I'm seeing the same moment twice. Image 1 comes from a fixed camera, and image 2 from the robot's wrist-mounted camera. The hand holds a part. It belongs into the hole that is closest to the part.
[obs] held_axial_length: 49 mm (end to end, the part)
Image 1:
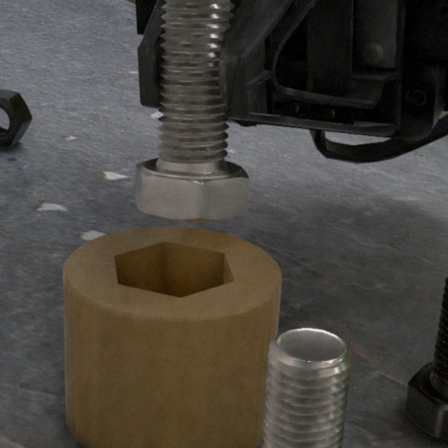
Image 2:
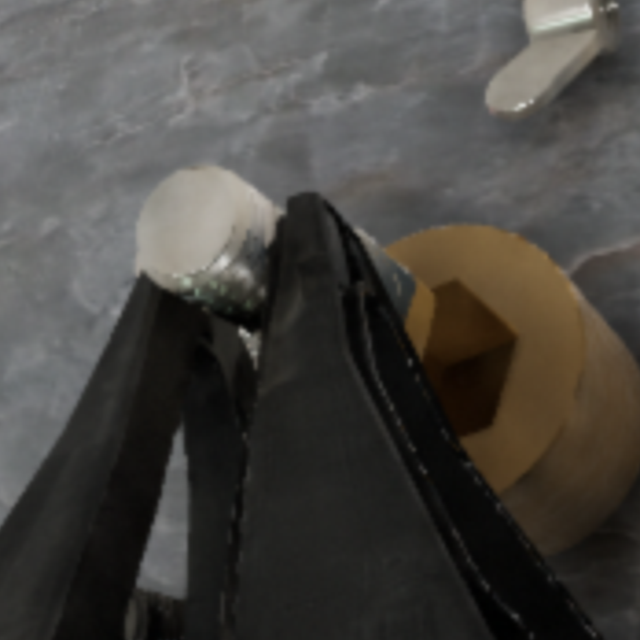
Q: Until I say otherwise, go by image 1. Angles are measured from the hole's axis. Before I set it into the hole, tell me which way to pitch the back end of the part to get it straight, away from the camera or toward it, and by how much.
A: Toward the camera by 8°
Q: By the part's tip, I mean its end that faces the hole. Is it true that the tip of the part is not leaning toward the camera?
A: No
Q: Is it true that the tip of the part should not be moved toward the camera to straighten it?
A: Yes
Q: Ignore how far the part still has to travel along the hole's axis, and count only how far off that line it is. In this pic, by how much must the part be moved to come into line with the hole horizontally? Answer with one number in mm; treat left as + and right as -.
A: +3.4 mm
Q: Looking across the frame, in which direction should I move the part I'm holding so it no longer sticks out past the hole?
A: To the left.
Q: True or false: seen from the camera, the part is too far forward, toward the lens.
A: True
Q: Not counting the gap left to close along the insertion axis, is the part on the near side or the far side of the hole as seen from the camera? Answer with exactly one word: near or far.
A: near
